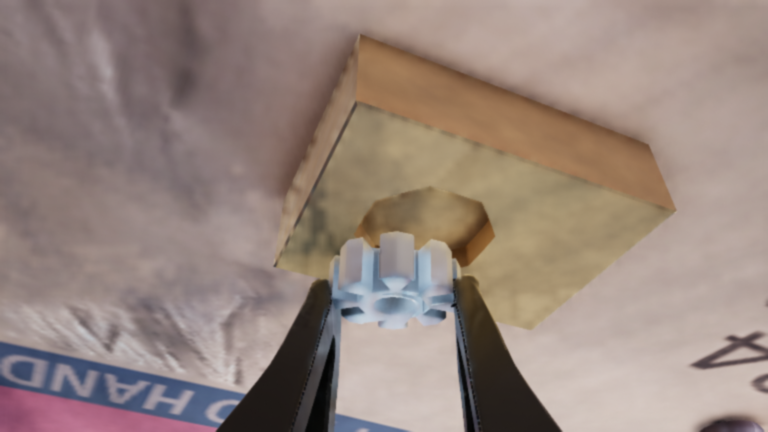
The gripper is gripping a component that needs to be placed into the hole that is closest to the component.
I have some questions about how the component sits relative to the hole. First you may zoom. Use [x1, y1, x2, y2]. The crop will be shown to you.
[200, 10, 590, 400]
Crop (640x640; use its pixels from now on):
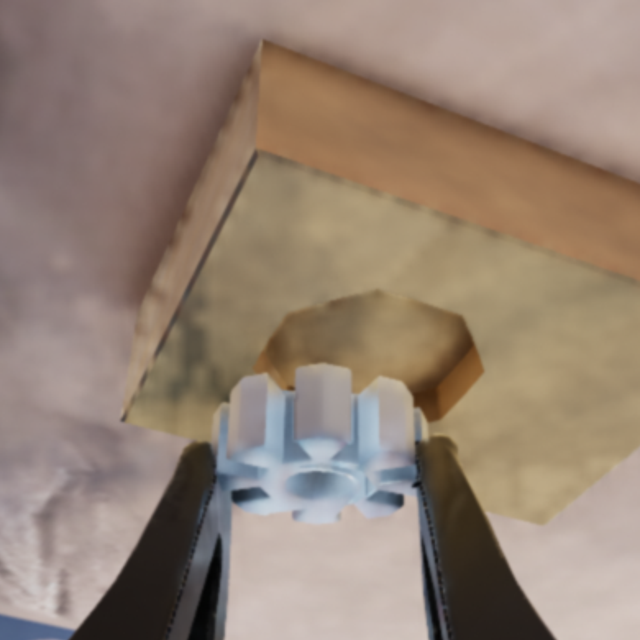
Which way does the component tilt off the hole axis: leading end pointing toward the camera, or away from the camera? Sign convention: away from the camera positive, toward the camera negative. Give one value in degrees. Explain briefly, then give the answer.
If it were straight, the component would be seen about 53° from end-on
It's seen about 63° from end-on
Its back end leans 63 - 53 = 10° away from the camera, so its leading end points toward the camera
Final answer: -10
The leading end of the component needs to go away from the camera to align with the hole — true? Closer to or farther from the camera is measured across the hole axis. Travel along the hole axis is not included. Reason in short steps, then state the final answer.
Leading end at (320, 414), hole at (368, 369)
Gap along the axis ≈ 10.4 mm
Pushed straight in, it lands at (319, 362)
Its miss has a component of 9.0 px toward the camera
Scale that way ≈ 3.92 px/mm
Offset = 9.0 / 3.92 = 2.3 mm
Final answer: Yes
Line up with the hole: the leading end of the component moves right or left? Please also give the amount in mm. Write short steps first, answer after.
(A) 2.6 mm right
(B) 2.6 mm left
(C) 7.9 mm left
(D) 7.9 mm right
Leading end at (320, 414), hole at (368, 369)
Gap along the axis ≈ 10.4 mm
Pushed straight in, it lands at (319, 362)
Its miss has a component of 48.7 px left
Scale that way ≈ 6.17 px/mm
Offset = 48.7 / 6.17 = 7.9 mm
Final answer: D
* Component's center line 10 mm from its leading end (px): (319, 473)
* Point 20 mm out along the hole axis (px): (374, 473)
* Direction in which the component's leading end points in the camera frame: [0.02, -0.85, 0.52]
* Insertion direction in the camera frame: [0.00, -0.75, 0.66]
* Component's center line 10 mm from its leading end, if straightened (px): (320, 468)
